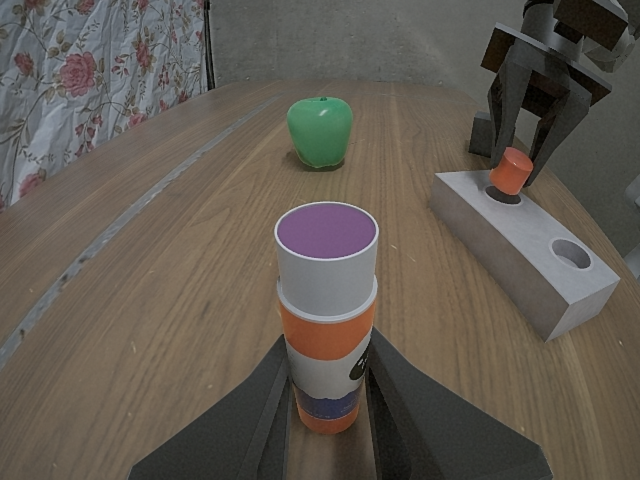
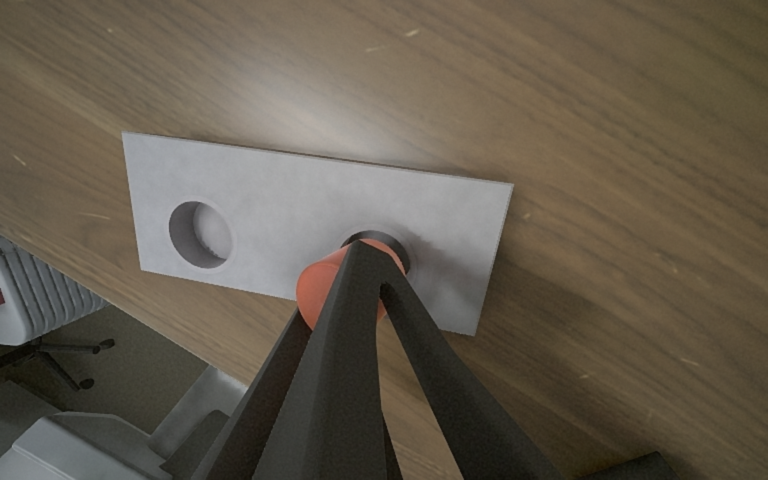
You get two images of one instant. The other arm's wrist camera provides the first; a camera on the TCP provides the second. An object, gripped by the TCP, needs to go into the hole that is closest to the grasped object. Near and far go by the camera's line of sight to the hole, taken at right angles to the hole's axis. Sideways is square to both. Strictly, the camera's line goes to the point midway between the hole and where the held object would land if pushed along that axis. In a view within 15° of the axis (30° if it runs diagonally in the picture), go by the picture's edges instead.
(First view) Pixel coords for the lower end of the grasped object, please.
[504, 182]

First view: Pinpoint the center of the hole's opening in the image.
[503, 194]

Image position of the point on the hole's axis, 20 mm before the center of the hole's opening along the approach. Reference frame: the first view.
[509, 171]

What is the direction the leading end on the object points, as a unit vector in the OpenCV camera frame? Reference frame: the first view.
[-0.10, 0.61, 0.78]

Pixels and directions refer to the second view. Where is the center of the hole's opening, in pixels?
[372, 266]

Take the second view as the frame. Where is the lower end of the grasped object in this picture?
[371, 274]

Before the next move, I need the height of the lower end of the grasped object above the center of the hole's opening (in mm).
10.0 mm

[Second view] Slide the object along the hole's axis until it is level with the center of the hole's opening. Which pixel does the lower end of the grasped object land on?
[376, 264]

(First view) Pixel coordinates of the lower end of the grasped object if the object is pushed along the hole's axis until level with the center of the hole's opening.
[501, 194]

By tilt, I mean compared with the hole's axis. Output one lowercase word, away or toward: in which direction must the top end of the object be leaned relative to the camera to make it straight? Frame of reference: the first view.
away

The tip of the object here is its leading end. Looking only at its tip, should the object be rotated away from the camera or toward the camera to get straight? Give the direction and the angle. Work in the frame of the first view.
Toward the camera, 9°

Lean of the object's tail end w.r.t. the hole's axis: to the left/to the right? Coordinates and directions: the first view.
Right

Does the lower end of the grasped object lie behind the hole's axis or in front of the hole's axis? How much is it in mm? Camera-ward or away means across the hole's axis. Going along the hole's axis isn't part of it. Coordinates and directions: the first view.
0.0 mm

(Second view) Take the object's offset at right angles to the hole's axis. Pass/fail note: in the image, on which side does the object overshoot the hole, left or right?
Right

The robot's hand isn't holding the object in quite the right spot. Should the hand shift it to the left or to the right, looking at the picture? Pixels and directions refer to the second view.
It should shift it to the left.
